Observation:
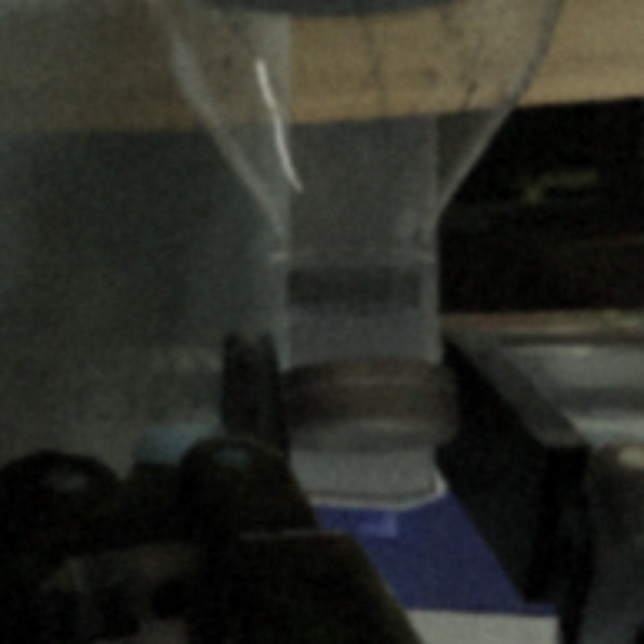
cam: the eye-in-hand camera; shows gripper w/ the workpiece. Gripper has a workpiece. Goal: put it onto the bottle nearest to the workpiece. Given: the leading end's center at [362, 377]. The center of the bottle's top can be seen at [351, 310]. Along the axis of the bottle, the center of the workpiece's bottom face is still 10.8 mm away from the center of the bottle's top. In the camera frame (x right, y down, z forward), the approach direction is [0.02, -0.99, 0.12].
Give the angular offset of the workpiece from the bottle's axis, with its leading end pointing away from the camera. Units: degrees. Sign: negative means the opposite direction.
9

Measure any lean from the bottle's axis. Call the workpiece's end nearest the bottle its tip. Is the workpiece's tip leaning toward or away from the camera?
It's leaning away from the camera.

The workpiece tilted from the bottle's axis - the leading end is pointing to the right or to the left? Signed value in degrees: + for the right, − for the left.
-3

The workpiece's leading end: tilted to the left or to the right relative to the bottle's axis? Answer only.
left

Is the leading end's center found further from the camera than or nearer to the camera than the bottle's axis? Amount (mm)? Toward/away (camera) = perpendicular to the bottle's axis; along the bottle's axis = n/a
Hard to tell from this view: probably between 25.0 mm nearer and 2.0 mm nearer. A closer look or another angle would help.

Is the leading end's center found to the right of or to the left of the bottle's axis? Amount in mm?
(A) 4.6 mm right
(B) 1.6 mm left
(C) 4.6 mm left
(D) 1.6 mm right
D

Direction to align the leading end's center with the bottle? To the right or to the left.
left
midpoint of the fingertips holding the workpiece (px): [353, 391]
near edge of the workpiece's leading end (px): [361, 358]
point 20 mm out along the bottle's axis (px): [351, 439]
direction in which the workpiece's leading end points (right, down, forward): [-0.01, -0.96, 0.29]
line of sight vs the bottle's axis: 84°
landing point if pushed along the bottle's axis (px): [361, 304]
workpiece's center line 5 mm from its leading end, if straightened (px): [362, 411]
